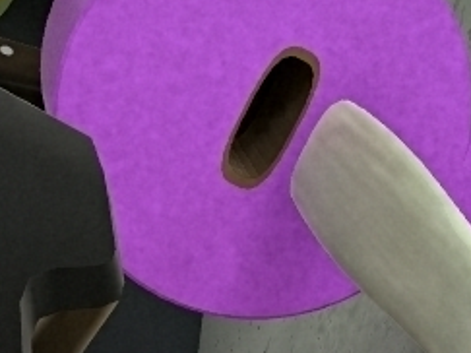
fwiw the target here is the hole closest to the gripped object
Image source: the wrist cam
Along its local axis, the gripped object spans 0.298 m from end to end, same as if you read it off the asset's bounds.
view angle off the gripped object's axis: 22°

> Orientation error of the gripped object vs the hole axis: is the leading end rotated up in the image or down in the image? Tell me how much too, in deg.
3° up
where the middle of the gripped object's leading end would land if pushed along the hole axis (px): (297, 117)
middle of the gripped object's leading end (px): (318, 144)
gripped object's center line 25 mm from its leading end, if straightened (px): (350, 184)
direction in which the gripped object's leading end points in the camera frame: [-0.33, -0.27, 0.91]
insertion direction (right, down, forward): [-0.27, -0.22, 0.94]

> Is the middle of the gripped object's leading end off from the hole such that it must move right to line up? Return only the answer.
no
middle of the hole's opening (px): (270, 118)

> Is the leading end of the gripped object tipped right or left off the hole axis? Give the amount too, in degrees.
3° left
